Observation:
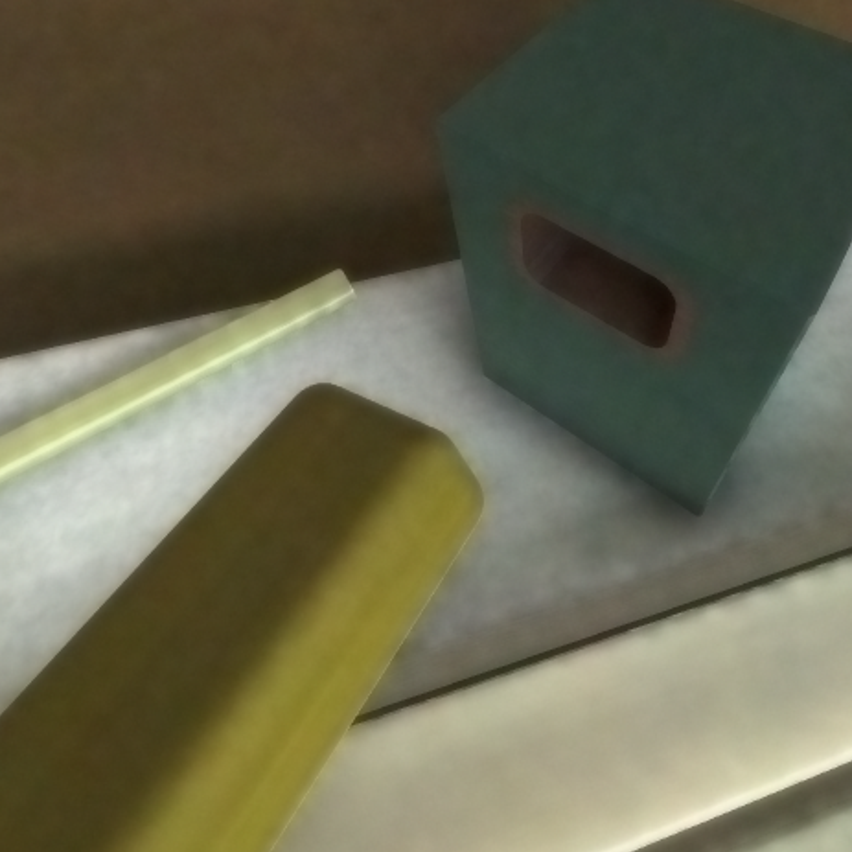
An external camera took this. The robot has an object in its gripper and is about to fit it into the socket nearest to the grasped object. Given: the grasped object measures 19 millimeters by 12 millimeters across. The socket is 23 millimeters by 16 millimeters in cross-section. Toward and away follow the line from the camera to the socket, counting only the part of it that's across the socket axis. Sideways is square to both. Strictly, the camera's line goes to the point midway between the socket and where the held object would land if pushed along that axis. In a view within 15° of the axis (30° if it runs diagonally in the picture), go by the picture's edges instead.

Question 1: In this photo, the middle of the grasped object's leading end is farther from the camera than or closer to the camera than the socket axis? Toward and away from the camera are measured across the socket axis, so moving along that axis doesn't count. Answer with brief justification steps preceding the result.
Leading end at (405, 430), socket at (593, 282)
Gap along the axis ≈ 30.5 mm
Pushed straight in, it lands at (585, 217)
Its miss has a component of 45.5 px closer to the camera
Scale that way ≈ 4.16 px/mm
Offset = 45.5 / 4.16 = 10.9 mm
Answer: closer
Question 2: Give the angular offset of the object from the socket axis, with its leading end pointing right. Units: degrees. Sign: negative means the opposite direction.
-3
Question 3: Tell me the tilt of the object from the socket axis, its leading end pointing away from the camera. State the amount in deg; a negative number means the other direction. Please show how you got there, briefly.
If it were straight, the object would be seen about 80° from end-on
It's seen about 76° from end-on
Its rear end leans 80 - 76 = 4° closer to the camera, so its leading end points farther from the camera
Answer: 4
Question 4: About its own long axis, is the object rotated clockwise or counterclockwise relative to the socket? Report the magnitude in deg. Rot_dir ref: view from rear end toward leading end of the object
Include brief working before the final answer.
Across its leading end, its midline runs from (341, 401) to (480, 464)
Matched to the socket, that would run from (330, 383) to (487, 481)
So it's rolled about 20° counterclockwise
Answer: counterclockwise, 20 deg
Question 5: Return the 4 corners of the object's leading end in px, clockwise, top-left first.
(313, 366), (456, 427), (501, 498), (366, 432)
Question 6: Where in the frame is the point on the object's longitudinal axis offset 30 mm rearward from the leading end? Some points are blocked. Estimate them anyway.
(104, 818)
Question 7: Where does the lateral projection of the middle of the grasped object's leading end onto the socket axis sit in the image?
(437, 484)
